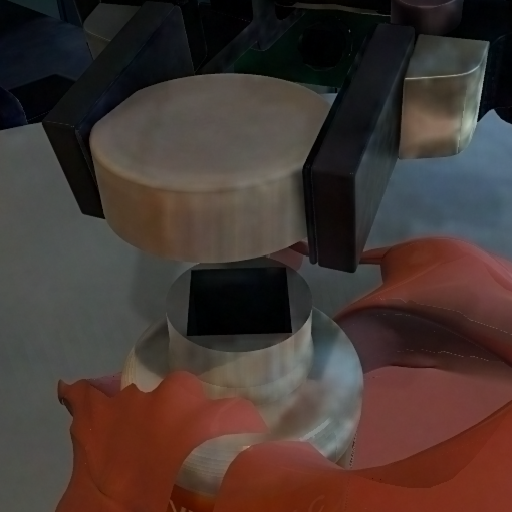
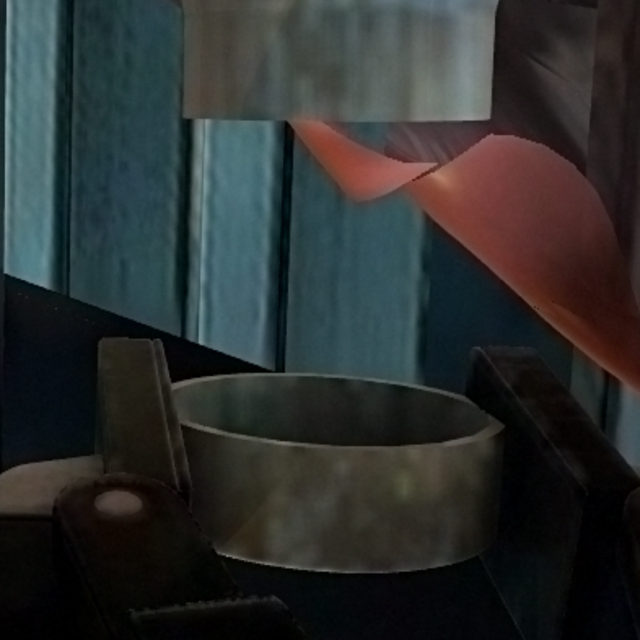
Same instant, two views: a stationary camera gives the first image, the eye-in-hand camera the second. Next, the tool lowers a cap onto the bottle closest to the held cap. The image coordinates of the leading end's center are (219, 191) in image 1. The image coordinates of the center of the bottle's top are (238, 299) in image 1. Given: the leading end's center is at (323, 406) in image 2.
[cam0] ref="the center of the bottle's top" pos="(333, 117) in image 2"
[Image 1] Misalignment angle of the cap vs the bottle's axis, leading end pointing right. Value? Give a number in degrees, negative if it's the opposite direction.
+1

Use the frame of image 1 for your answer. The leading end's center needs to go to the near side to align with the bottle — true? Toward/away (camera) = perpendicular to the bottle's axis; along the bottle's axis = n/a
No

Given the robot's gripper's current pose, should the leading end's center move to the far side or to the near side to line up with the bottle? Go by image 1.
Far side

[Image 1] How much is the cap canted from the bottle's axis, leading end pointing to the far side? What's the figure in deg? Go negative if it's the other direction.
-1
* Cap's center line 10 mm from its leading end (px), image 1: (215, 138)
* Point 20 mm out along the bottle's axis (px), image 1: (235, 220)
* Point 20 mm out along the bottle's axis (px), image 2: (328, 310)
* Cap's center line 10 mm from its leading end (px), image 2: (319, 493)
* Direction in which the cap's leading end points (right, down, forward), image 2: [0.02, -0.99, -0.14]
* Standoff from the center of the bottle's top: 32.5 mm
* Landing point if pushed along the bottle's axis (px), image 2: (331, 115)
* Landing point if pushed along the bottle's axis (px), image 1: (228, 330)

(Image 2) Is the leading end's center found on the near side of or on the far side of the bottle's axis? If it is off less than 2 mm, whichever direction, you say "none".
Far side

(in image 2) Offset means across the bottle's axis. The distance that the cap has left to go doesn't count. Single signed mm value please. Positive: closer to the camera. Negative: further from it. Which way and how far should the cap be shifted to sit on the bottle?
9.6

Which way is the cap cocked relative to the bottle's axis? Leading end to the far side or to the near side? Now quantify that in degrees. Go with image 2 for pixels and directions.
1° to the far side
